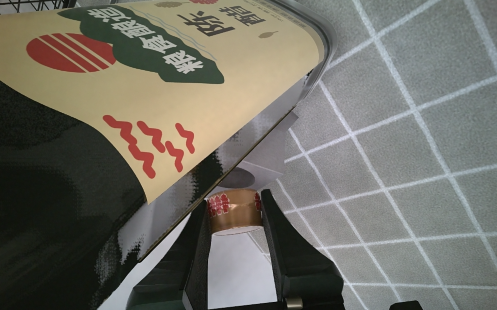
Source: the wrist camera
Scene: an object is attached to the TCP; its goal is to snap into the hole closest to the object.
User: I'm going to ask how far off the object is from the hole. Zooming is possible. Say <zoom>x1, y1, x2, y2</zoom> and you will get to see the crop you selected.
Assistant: <zoom>170, 130, 290, 250</zoom>
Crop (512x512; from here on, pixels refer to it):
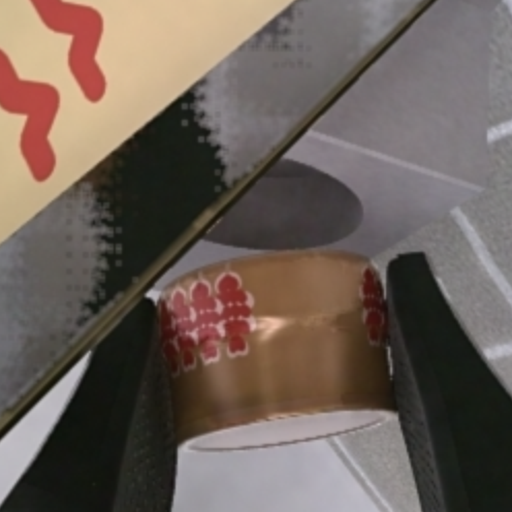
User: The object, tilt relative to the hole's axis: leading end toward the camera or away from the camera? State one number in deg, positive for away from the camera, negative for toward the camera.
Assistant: -5
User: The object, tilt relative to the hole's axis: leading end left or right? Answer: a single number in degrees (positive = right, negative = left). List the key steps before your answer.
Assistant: Leading end at (268, 281)
20 mm back along its center line: (286, 416)
If it were straight, that would be at (251, 414)
The difference has a component of 35.4 px right
At about 7.01 px/mm, that's 35.4 / 7.01 = 5.0 mm
Its rear end leans asin(5.0 / 20) = 14° that way, so its leading end points left
Answer: -14
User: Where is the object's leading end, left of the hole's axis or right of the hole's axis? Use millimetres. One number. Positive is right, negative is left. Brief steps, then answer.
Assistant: Leading end at (268, 281), hole at (247, 204)
Gap along the axis ≈ 10.1 mm
Pushed straight in, it lands at (276, 220)
Its miss has a component of 30.7 px right
Scale that way ≈ 6.53 px/mm
Offset = 30.7 / 6.53 = 4.7 mm
Answer: +4.7
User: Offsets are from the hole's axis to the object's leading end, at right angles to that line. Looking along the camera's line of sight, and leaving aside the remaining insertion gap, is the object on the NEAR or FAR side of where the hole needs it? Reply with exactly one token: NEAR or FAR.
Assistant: FAR
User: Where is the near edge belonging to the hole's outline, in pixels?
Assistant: (253, 151)
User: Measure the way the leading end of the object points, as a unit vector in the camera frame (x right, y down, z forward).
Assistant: [-0.15, -0.91, 0.39]
